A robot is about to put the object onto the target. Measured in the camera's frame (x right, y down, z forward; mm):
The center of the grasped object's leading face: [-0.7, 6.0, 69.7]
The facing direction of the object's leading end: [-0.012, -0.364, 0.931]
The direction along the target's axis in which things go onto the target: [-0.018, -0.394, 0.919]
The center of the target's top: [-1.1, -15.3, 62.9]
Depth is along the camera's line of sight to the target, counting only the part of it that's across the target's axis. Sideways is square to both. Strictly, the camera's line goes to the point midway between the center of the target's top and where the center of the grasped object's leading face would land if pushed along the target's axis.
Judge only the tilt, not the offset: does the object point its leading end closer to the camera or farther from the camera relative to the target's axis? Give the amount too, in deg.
farther, 2°

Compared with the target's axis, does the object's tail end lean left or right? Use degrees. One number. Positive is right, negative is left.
0

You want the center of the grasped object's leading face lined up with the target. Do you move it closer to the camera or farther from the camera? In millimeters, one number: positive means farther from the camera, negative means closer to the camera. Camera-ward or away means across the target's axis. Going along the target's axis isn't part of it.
-22
